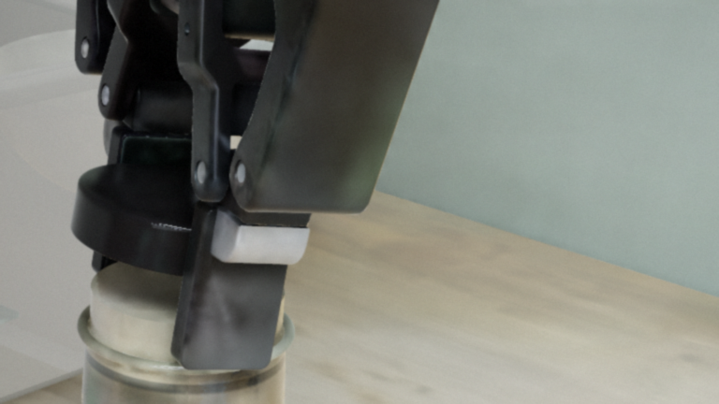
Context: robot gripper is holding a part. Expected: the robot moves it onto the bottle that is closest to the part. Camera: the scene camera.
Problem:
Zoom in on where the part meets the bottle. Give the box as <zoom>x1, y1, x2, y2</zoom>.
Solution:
<zoom>10, 4, 410, 404</zoom>
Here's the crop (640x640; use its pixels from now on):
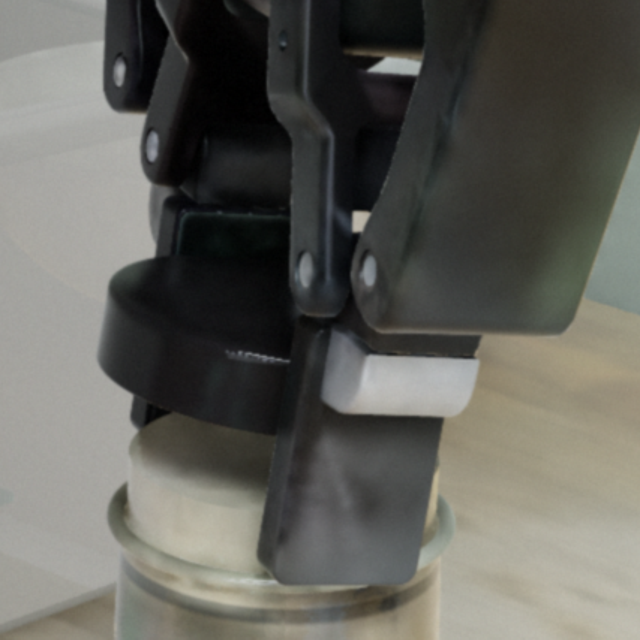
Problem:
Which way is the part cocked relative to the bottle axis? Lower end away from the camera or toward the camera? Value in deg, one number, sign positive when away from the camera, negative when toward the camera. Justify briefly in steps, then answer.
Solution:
If it were straight, the part would be seen about 70° from end-on
It's seen about 73° from end-on
Its top leans 73 - 70 = 3° away from the camera, so its lower end points toward the camera
Final answer: -3
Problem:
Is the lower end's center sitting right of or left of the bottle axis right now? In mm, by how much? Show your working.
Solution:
Lower end at x=269, y=381, bottle at x=284, y=453
Gap along the axis ≈ 11.5 mm
Pushed straight on, it lands at x=266, y=456
Its miss has a component of 18.4 px left
Scale that way ≈ 6.93 px/mm
Offset = 18.4 / 6.93 = 2.7 mm
Final answer: 2.7 mm left
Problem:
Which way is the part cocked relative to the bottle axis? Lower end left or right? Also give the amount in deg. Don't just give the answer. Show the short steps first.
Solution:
Lower end at x=269, y=381
10 mm back along its center line: x=280, y=315
If it were straight, that would be at x=271, y=316
The difference has a component of 8.8 px right
At about 7.04 px/mm, that's 8.8 / 7.04 = 1.2 mm
Its top leans asin(1.2 / 10) = 7° that way, so its lower end points left
Final answer: 7 degrees left
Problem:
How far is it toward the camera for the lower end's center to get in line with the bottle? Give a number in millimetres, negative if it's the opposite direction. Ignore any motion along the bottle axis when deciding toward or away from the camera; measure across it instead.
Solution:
-1.3
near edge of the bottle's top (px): x=282, y=513
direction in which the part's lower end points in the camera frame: [-0.19, 0.95, 0.26]
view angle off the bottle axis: 68 degrees
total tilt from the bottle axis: 8 degrees
